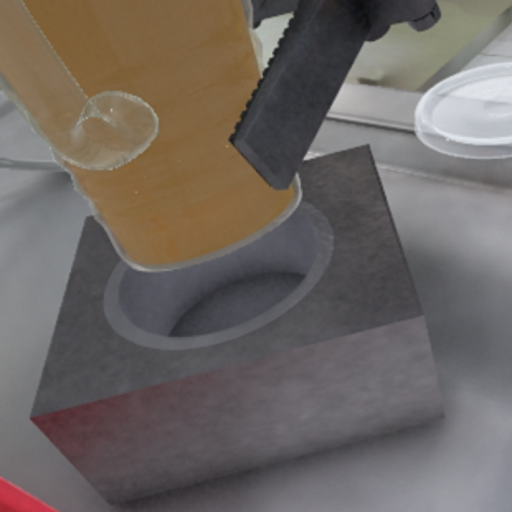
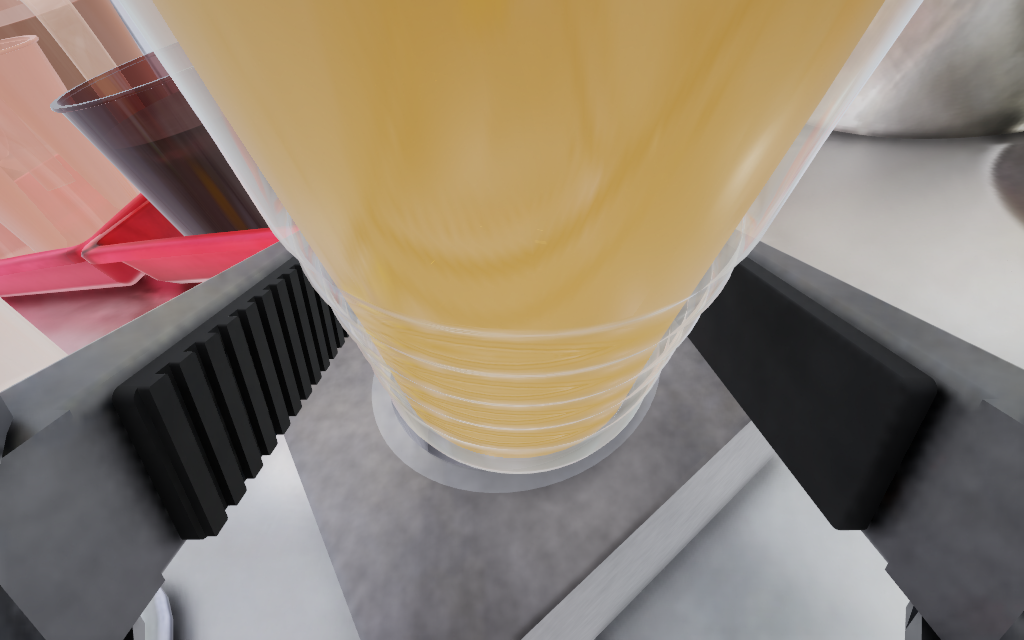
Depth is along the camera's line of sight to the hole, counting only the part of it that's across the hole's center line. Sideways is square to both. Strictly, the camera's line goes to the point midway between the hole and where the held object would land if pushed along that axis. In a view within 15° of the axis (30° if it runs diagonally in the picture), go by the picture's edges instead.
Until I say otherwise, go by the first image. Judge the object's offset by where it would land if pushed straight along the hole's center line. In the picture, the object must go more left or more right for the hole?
More left

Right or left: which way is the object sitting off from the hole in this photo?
right

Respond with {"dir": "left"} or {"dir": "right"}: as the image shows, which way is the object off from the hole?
{"dir": "right"}

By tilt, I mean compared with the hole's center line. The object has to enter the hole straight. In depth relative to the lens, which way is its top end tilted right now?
Away from the lens

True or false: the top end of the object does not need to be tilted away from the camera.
True

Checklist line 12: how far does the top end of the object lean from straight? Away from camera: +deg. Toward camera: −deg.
12.5°

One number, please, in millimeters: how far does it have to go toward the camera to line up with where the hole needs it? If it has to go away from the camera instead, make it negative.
+7.7 mm
